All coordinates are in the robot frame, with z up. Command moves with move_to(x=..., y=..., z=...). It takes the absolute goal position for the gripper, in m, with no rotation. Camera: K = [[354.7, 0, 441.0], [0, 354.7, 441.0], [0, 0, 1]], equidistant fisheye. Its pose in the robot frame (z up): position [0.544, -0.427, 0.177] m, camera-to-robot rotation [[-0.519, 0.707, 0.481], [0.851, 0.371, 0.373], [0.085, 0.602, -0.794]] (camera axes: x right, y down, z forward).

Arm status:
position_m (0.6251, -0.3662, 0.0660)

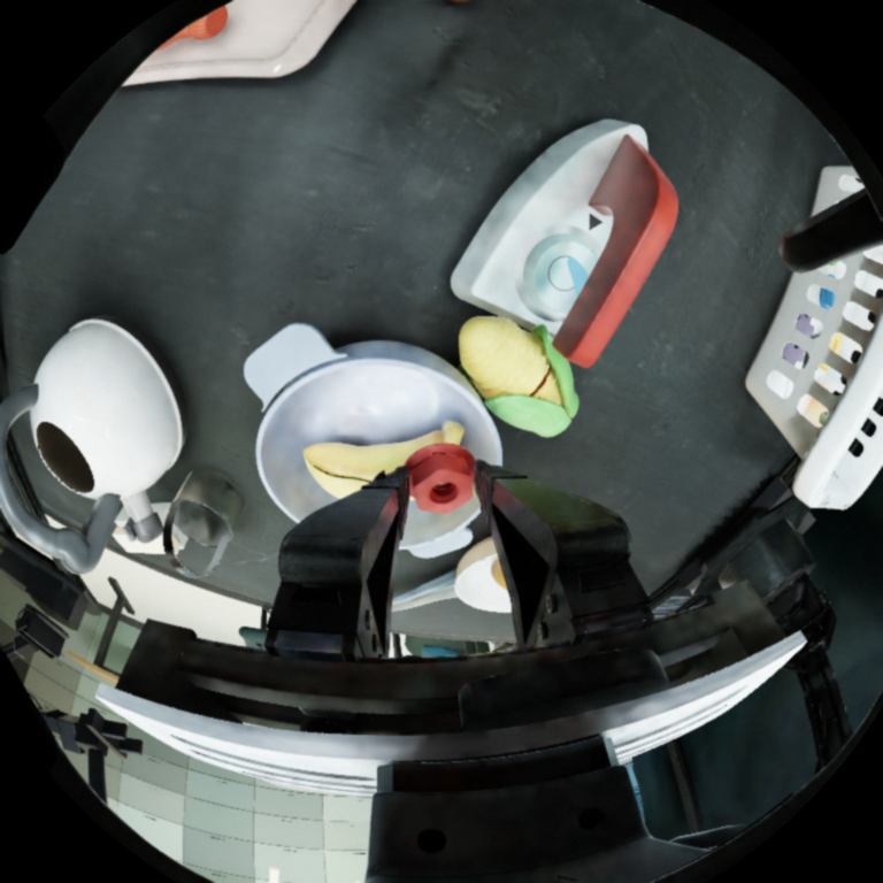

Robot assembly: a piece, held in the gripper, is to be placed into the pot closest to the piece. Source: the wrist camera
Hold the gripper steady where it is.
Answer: move_to(x=0.6251, y=-0.3662, z=0.0660)
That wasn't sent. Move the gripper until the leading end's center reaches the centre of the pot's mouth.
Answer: move_to(x=0.6452, y=-0.3869, z=0.0593)
